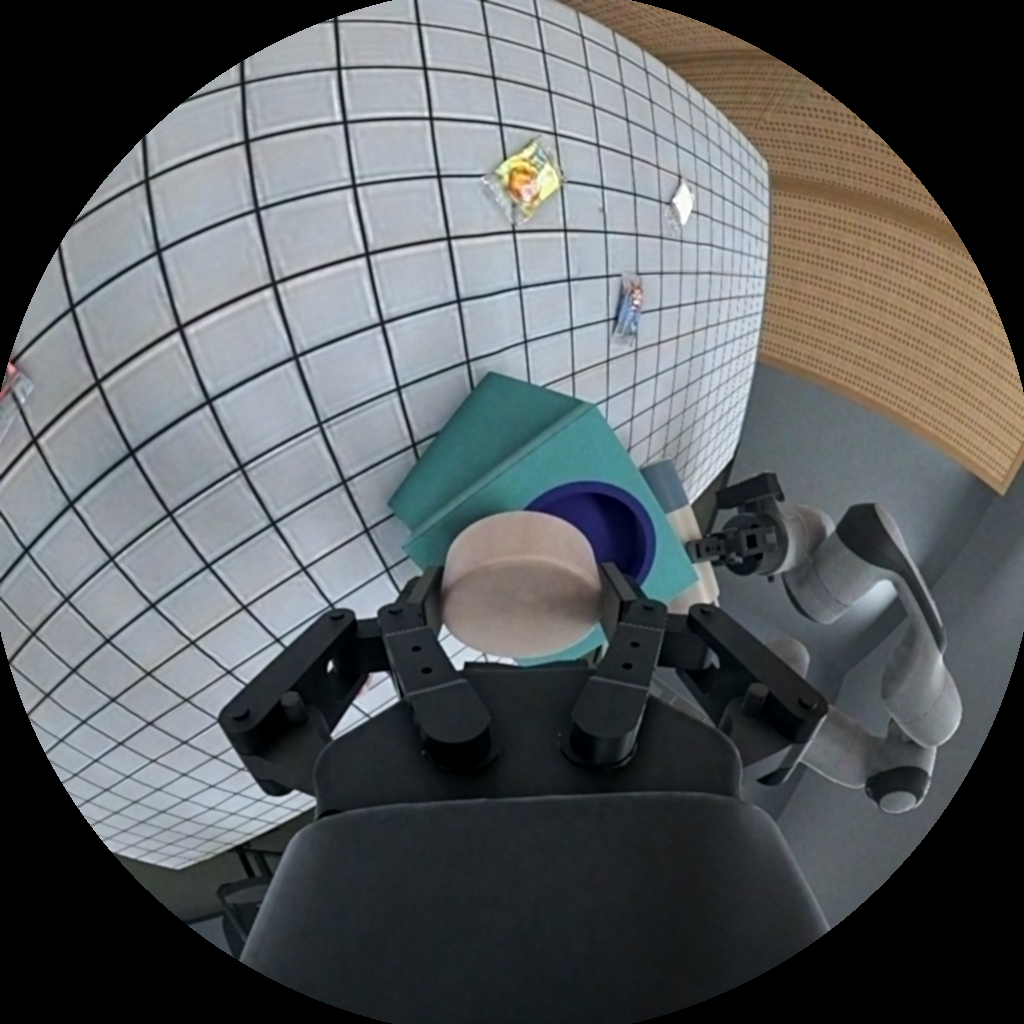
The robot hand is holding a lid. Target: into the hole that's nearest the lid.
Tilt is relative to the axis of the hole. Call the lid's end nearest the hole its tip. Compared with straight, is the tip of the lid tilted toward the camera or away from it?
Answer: The tip is tilted 15° toward the camera.
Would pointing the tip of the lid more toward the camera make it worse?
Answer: Yes
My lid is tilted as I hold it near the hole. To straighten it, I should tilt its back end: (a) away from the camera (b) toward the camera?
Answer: b
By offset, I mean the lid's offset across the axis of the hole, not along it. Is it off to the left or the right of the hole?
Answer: left
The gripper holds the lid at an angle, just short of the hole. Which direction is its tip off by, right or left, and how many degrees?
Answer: Right, 4 degrees
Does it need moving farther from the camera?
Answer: Yes.
